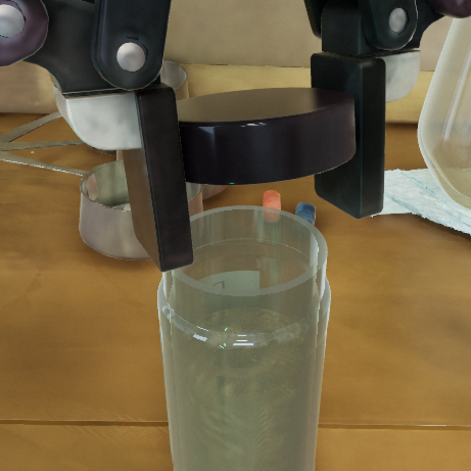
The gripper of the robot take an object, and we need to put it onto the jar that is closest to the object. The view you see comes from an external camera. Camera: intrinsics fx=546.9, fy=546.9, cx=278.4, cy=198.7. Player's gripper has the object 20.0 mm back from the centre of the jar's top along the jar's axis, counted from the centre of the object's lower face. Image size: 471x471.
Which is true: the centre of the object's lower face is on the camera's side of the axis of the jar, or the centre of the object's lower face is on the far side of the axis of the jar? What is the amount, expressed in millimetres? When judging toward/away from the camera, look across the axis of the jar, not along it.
Far side, 6 mm

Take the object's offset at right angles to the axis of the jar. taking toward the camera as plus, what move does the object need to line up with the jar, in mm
+6 mm

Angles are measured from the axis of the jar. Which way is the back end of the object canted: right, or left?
It's canted left.

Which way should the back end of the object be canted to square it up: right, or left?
It should be canted right.

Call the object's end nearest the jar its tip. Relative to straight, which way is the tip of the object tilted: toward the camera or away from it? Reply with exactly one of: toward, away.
toward

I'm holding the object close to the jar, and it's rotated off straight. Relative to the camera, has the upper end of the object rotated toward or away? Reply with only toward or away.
away

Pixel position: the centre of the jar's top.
x=244, y=244

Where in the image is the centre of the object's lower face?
x=257, y=155

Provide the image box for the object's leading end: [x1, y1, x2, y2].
[158, 133, 355, 185]

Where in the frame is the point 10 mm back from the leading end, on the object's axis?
x=253, y=111

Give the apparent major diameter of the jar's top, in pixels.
168 px

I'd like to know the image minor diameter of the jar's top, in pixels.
91 px

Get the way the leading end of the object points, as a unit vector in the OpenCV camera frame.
[0.07, 0.94, 0.33]

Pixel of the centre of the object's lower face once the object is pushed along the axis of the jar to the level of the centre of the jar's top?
x=256, y=231

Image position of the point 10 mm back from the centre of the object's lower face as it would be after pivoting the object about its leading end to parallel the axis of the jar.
x=257, y=113

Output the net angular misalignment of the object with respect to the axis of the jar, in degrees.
11°
